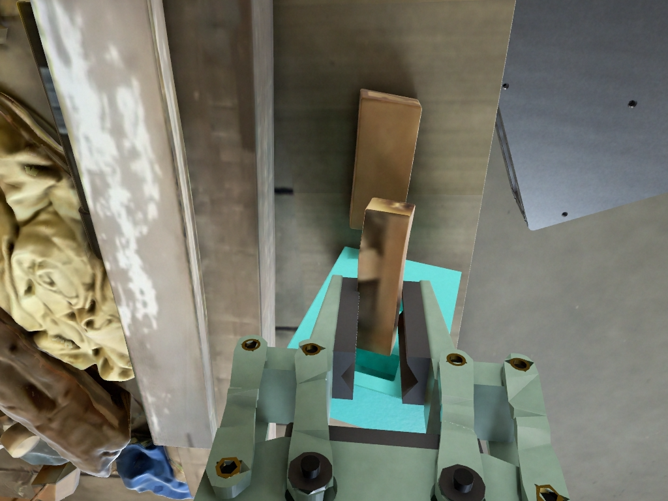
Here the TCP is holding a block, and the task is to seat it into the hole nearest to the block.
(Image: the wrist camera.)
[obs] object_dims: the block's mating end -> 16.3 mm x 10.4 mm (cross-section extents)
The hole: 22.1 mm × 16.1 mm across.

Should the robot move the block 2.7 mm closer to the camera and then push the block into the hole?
No. Turn the block 2° counterclockwise, as seen from its tail end. Then make that move, and push it straight in.

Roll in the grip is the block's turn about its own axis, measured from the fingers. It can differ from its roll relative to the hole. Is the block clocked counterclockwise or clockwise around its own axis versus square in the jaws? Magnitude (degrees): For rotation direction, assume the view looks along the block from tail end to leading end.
16° clockwise

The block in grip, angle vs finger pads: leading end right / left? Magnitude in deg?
0°

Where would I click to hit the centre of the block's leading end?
(375, 345)

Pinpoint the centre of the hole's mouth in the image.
(373, 361)

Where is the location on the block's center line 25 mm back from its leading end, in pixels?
(379, 303)

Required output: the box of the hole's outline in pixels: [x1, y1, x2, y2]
[345, 343, 401, 382]

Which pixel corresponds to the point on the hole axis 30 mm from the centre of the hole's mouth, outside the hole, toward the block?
(380, 312)

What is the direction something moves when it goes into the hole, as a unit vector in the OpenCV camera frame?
[-0.04, 0.82, 0.57]

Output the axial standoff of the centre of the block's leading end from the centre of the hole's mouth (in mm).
7.9

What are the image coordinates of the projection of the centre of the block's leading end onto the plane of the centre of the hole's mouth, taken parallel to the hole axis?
(374, 357)
